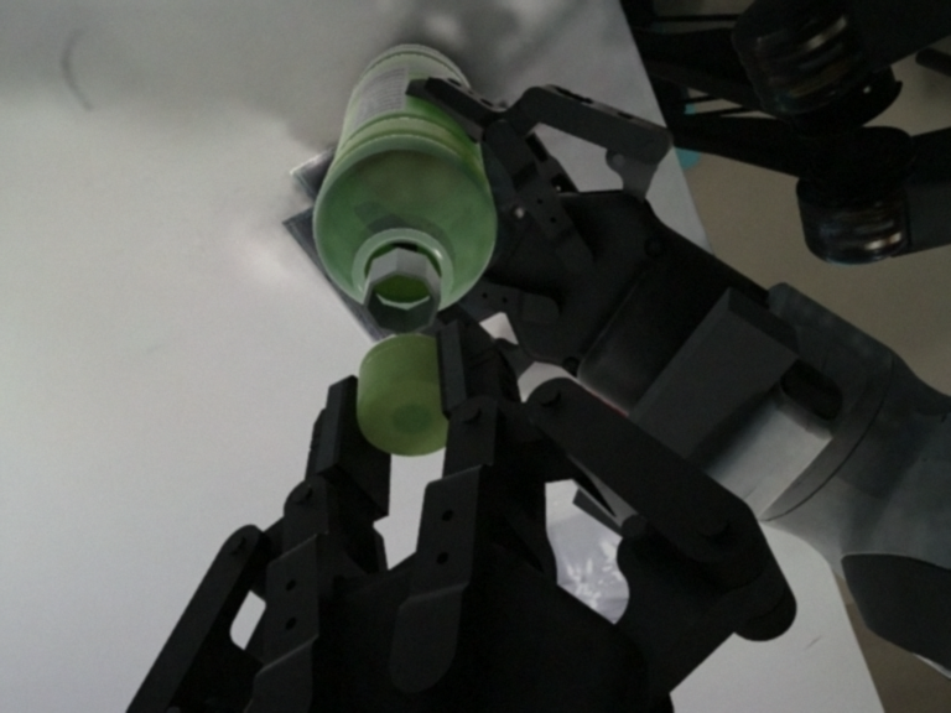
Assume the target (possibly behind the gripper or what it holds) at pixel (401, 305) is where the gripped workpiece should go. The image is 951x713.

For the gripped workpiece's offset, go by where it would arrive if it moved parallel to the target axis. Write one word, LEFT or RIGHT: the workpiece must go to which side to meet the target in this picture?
LEFT

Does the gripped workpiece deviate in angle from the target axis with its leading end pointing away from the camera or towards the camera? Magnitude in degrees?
Towards, 1°

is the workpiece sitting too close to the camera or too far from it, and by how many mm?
too far from the camera, 7.0 mm

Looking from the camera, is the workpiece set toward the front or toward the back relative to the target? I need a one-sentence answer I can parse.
It is set toward the back.

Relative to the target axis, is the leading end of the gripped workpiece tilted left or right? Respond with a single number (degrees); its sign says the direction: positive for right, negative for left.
-2

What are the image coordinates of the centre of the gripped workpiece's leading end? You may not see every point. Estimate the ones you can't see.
[411, 376]

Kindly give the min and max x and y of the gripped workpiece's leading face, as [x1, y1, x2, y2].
[358, 334, 463, 416]

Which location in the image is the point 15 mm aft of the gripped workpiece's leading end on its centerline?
[411, 411]

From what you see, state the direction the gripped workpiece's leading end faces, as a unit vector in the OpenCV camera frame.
[-0.08, -0.59, 0.80]

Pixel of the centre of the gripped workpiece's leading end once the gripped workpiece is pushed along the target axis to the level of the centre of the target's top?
[412, 325]

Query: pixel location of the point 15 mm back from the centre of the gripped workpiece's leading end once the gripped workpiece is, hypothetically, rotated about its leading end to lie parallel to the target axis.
[410, 410]
